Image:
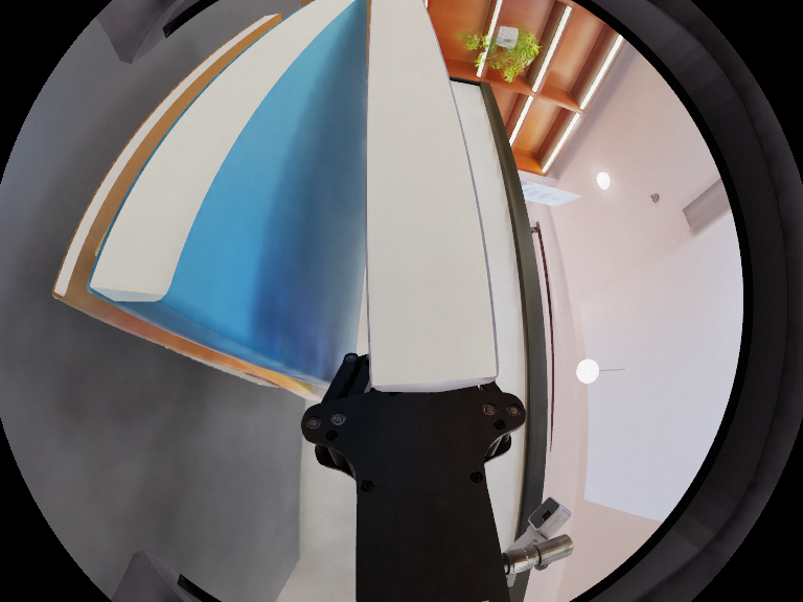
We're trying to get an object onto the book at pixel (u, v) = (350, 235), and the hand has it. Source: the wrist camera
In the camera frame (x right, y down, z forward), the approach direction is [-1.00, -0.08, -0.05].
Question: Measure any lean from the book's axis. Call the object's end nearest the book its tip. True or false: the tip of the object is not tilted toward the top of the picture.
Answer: True

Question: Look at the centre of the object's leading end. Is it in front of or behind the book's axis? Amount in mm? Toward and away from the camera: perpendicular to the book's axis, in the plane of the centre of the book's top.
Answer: Can't tell exactly from this view: somewhere between 7.0 mm behind and 25.0 mm behind. A closer look or another angle would help.

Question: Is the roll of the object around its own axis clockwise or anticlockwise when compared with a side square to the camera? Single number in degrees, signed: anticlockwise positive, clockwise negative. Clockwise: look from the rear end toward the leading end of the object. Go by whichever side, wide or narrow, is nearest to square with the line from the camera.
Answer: -27

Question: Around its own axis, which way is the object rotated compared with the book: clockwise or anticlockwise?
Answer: anticlockwise

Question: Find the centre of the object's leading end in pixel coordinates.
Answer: (382, 223)

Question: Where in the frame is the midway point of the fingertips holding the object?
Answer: (405, 334)

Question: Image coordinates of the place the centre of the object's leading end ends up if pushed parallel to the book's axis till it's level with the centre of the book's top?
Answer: (353, 221)

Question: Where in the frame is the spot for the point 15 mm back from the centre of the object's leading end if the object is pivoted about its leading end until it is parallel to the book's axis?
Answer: (406, 225)
